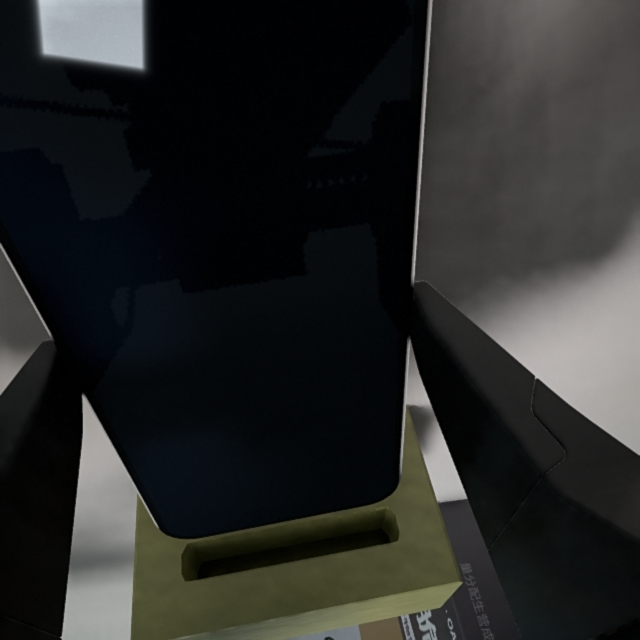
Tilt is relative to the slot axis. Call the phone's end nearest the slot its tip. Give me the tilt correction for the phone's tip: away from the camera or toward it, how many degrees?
Away from the camera, 11.1°
